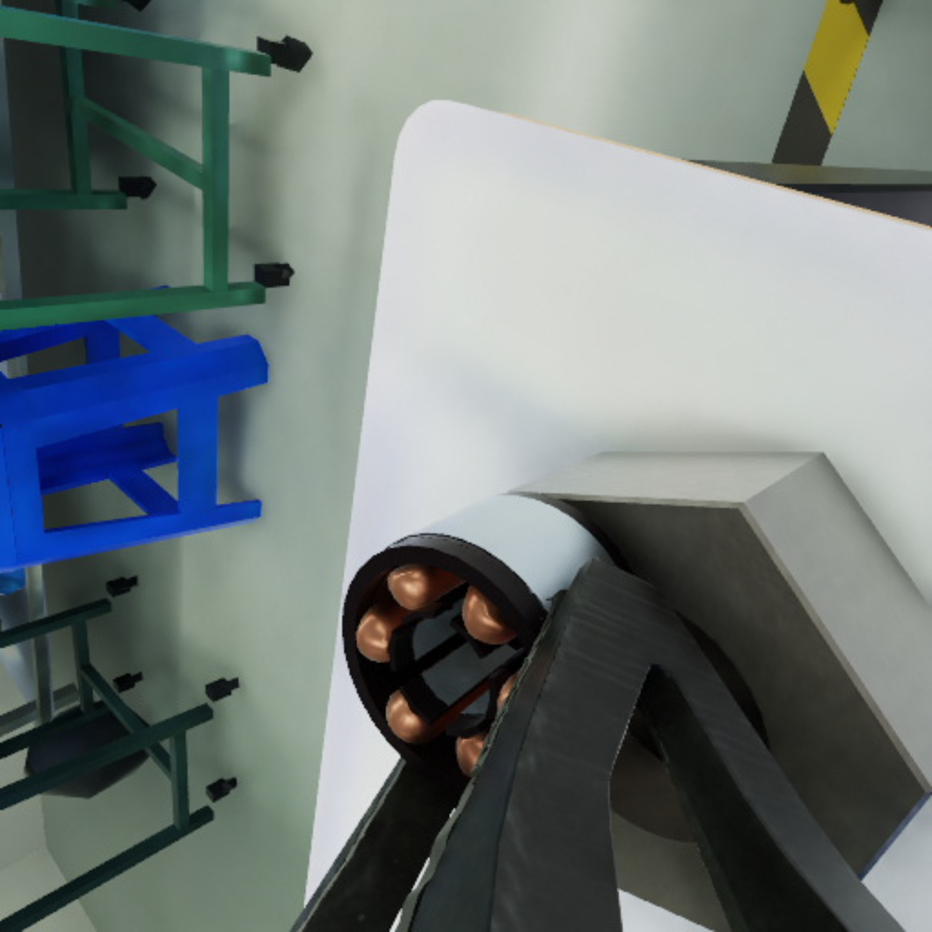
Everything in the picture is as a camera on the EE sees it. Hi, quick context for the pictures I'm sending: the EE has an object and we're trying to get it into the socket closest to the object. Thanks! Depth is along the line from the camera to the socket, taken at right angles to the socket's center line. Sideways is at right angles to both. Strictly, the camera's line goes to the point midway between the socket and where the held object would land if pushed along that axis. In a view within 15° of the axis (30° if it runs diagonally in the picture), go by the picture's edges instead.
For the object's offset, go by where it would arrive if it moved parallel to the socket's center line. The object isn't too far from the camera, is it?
Yes, it is.
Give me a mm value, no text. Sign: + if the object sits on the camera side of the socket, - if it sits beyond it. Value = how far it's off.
-1.3
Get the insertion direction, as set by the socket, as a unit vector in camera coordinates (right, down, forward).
[0.68, -0.25, 0.69]
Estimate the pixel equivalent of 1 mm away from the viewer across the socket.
5.0
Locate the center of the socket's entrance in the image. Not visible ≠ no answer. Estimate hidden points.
(639, 716)
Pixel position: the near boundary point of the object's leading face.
(612, 540)
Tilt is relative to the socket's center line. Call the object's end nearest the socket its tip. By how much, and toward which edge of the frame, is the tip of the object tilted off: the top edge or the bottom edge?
4° toward the top edge
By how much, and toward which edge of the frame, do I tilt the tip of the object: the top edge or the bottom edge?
4° toward the bottom edge
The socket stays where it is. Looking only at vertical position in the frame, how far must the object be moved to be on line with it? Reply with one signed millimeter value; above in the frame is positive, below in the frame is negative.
-21.4 mm
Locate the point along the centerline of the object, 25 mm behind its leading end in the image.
(435, 678)
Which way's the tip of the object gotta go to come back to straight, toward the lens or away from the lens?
Toward
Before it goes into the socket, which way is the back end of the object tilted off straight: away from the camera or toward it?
The back end is tilted 5° toward the camera.
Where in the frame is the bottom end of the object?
(538, 602)
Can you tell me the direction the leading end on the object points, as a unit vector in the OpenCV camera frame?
[0.59, -0.26, 0.76]
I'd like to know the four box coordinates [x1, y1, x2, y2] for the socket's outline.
[533, 589, 769, 842]
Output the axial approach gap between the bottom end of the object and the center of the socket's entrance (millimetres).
2.1 mm
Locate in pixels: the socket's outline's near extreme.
(732, 661)
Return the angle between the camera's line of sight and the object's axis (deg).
41 degrees
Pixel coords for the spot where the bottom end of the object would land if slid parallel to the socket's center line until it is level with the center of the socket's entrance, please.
(546, 597)
